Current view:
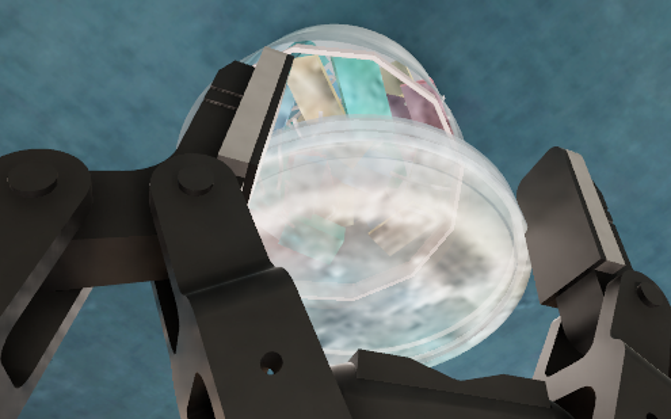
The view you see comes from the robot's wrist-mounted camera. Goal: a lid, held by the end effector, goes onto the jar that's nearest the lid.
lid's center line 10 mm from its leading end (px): (361, 280)
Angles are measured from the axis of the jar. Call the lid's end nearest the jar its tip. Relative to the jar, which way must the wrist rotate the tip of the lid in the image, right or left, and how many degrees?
Right, 3 degrees
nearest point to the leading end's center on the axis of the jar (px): (321, 211)
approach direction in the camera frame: [-0.06, -0.35, 0.93]
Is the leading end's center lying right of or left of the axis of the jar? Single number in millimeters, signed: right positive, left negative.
+14.0
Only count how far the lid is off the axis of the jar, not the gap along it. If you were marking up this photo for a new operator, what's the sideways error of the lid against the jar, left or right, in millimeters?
Right, 14.0 mm
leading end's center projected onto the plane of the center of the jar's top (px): (362, 229)
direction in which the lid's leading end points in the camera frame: [-0.08, -0.56, 0.82]
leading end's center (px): (361, 255)
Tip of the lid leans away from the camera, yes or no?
No
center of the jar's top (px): (326, 188)
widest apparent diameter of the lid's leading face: 329 px
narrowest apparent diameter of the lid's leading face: 234 px
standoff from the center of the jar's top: 16.4 mm
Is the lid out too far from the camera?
Yes
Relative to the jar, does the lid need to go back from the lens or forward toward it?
Forward toward the lens, 13.7 mm.
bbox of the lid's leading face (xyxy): [190, 114, 520, 349]
